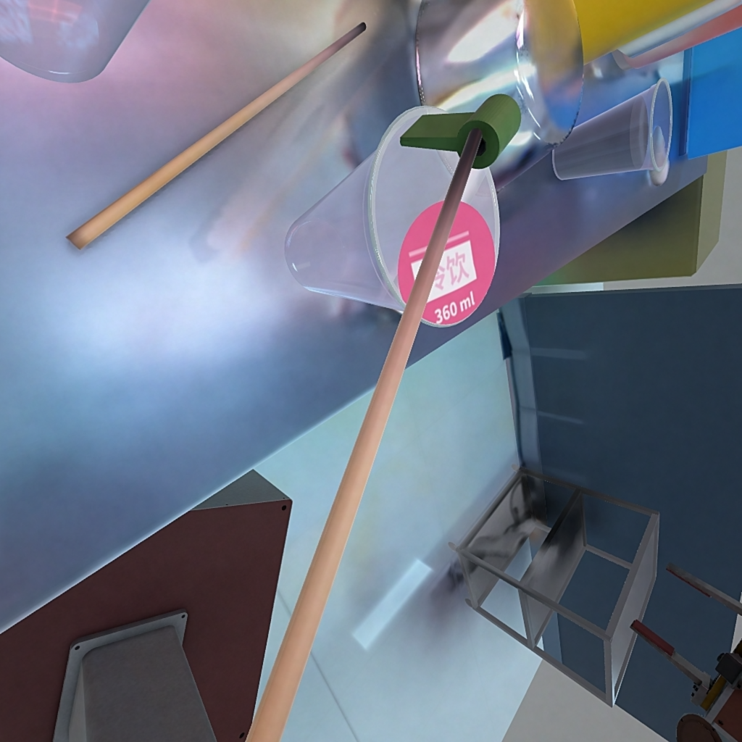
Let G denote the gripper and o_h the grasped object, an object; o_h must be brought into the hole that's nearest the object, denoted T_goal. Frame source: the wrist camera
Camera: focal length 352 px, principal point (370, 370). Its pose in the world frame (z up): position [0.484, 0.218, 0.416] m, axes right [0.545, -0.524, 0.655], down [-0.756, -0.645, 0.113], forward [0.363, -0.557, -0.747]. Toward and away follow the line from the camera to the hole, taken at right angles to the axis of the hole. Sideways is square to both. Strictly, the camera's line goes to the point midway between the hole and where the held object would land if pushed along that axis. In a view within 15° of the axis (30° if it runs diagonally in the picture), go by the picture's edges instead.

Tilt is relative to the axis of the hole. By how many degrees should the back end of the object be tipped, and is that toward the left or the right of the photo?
15°, toward the left.
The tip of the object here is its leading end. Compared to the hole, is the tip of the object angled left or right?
Left.
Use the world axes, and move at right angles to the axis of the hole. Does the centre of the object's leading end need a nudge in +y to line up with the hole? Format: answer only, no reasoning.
No
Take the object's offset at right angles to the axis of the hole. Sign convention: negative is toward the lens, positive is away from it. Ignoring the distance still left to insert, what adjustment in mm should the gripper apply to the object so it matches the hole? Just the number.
3.7
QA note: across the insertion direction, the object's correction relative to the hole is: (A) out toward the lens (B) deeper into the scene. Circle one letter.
B
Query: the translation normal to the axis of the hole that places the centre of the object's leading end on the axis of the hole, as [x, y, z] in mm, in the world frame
[0.0, -4.3, -2.1]
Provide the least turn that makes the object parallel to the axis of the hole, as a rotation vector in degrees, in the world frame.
[0, -7, -13]
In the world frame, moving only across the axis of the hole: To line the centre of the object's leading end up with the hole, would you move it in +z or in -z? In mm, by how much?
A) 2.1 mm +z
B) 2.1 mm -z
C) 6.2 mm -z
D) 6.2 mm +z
B
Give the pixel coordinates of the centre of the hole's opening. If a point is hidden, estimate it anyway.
(477, 146)
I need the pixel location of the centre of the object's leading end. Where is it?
(475, 134)
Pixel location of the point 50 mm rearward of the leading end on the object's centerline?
(437, 242)
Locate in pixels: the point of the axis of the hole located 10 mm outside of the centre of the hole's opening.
(464, 160)
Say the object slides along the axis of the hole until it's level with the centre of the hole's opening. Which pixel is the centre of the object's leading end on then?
(477, 131)
